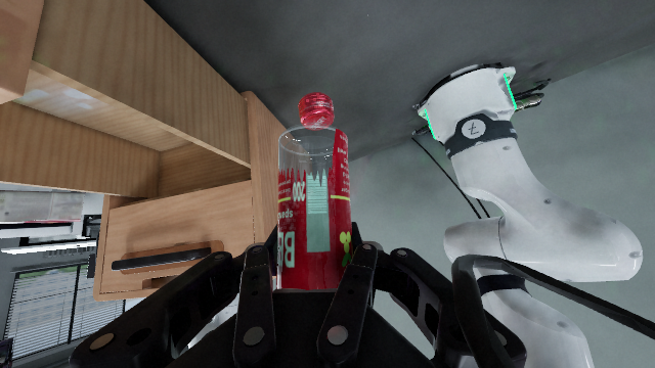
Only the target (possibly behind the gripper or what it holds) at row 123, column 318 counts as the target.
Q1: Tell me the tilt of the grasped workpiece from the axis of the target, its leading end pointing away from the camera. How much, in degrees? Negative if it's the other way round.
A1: 0
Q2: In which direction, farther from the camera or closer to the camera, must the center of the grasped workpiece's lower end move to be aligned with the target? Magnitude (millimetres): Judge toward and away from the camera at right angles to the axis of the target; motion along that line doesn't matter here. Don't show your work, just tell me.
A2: Closer, 1.6 mm
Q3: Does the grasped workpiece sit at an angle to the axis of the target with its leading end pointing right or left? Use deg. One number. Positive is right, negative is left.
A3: 6
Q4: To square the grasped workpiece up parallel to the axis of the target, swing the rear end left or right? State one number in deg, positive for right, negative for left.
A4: 6
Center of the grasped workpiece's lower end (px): (313, 137)
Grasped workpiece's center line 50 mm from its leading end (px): (314, 199)
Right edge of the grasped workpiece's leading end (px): (344, 136)
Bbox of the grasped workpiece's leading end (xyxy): [281, 121, 344, 150]
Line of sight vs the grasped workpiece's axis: 63°
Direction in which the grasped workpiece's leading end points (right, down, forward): [-0.03, -0.97, 0.23]
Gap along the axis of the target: 11.1 mm
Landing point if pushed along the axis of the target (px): (311, 125)
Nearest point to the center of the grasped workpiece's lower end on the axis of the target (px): (320, 136)
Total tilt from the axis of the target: 6°
